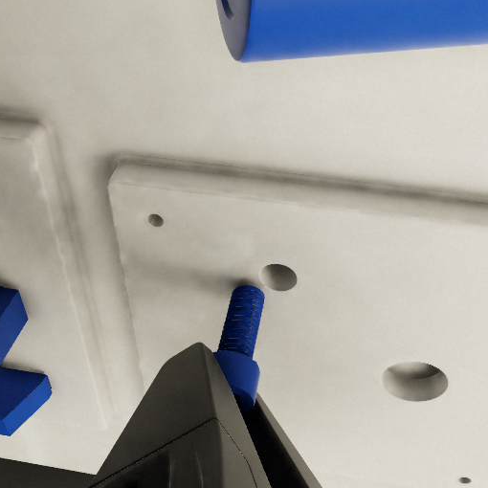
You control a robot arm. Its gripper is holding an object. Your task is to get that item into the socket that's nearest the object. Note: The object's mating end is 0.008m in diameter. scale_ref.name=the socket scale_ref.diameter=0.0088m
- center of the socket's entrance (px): [277, 278]
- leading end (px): [248, 295]
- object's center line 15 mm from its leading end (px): [236, 346]
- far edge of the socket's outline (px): [274, 290]
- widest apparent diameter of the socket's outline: 37 px
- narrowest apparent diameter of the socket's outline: 26 px
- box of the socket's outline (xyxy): [259, 264, 296, 291]
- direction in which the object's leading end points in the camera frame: [0.16, -0.67, 0.73]
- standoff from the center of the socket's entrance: 1.6 mm
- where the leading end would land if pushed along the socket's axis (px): [249, 290]
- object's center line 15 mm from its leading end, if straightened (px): [236, 344]

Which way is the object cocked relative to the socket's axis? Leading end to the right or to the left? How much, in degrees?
0.8 degrees left

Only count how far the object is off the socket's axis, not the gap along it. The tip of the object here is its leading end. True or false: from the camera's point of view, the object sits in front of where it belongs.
False

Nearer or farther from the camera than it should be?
farther

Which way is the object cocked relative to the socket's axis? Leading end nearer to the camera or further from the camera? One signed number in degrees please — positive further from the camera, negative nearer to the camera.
-3.0

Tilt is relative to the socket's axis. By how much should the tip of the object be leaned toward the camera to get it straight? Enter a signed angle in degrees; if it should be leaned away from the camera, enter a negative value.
-3.0°

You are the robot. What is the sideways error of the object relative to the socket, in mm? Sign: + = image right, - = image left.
-5.9 mm

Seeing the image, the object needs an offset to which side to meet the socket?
The right
